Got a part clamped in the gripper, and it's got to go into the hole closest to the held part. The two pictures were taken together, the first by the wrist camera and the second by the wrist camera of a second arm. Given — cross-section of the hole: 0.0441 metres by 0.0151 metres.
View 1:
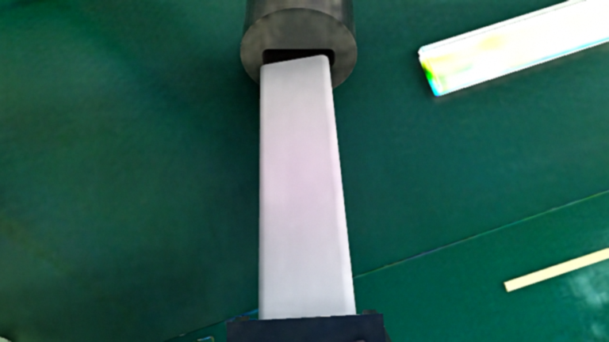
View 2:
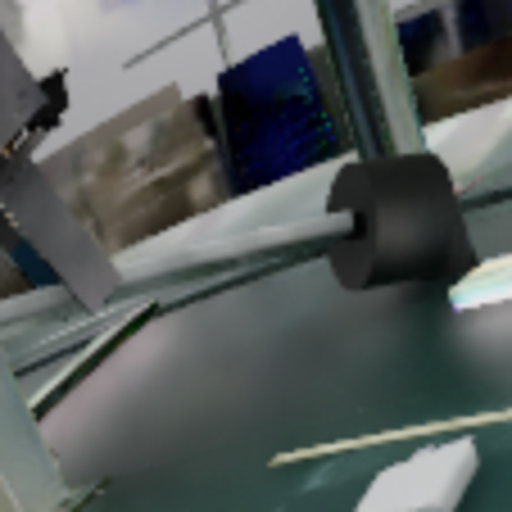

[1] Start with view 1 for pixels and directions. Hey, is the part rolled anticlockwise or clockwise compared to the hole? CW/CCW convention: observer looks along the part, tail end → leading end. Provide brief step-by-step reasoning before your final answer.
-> Across its leading end, its midline runs from (261, 72) to (328, 61)
Matched to the hole, that would run from (260, 68) to (329, 65)
So it's rolled about 10° anticlockwise
So: Anticlockwise
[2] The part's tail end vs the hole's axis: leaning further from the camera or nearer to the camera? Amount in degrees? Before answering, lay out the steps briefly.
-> If it were straight, the part would be seen about 45° from end-on
It's seen about 46° from end-on
Its tail end leans 46 - 45 = 1° further from the camera, so its leading end points nearer to the camera
So: 1 degree further
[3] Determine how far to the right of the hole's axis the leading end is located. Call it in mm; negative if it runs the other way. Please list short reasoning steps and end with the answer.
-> Leading end at (294, 67), hole at (298, 58)
Gap along the axis ≈ 7.5 mm
Pushed straight in, it lands at (294, 58)
Its miss has a component of 4.0 px to the left
Scale that way ≈ 1.66 px/mm
Offset = 4.0 / 1.66 = 2.4 mm
So: -2.4
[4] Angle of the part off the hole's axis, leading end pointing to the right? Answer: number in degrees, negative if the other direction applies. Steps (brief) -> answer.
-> Leading end at (294, 67)
50 mm back along its center line: (298, 136)
If it were straight, that would be at (292, 135)
The difference has a component of 5.2 px to the right
At about 1.88 px/mm, that's 5.2 / 1.88 = 2.8 mm
Its tail end leans asin(2.8 / 50) = 3° that way, so its leading end points to the left
So: -3
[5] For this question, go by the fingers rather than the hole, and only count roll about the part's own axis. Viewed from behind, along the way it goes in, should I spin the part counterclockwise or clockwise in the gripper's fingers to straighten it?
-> clockwise
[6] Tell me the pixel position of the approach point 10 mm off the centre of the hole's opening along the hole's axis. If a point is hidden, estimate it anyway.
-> (298, 70)
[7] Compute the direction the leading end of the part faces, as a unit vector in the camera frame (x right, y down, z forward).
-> [-0.05, -0.87, 0.49]
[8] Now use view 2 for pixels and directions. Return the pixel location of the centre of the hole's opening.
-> (349, 227)
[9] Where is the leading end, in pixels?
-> (336, 229)
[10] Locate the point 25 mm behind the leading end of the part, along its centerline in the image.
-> (297, 237)
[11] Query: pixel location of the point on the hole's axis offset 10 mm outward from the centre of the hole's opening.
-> (334, 230)
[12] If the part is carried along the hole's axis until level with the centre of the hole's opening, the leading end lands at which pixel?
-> (347, 227)
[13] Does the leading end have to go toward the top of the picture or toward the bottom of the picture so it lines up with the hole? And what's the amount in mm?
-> 0.4 mm down
